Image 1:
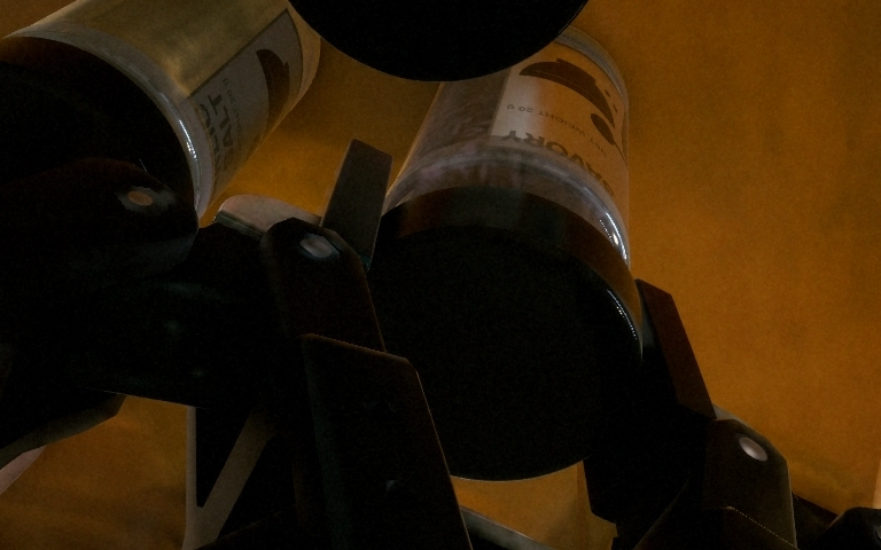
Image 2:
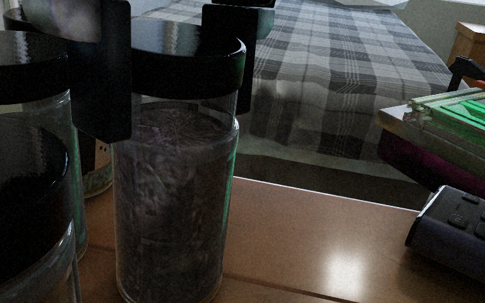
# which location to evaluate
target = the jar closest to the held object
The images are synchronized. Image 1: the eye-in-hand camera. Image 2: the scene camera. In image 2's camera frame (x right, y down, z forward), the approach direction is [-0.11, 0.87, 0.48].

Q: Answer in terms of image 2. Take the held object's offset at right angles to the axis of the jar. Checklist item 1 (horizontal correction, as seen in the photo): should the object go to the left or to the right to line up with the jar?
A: Right
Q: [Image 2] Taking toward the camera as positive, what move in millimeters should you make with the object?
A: 1.4 mm
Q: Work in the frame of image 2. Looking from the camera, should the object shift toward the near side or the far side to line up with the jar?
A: Near side
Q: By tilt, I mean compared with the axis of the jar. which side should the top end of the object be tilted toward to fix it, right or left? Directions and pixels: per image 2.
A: left
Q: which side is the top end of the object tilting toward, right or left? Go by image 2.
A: right
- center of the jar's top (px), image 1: [494, 276]
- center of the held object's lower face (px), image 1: [487, 318]
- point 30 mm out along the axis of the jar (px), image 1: [467, 390]
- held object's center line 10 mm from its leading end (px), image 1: [478, 360]
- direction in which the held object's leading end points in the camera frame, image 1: [0.16, -0.55, 0.82]
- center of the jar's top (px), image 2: [175, 117]
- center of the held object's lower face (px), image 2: [172, 73]
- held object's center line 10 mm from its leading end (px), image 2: [174, 42]
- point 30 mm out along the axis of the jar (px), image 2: [178, 26]
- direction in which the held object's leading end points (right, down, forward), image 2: [-0.15, 0.87, 0.47]
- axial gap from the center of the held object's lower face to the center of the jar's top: 1.49 cm
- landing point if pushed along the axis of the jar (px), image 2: [171, 115]
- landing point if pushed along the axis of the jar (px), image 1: [498, 267]
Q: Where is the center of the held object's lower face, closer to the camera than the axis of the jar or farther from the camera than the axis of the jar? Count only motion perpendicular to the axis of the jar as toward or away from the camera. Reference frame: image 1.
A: closer
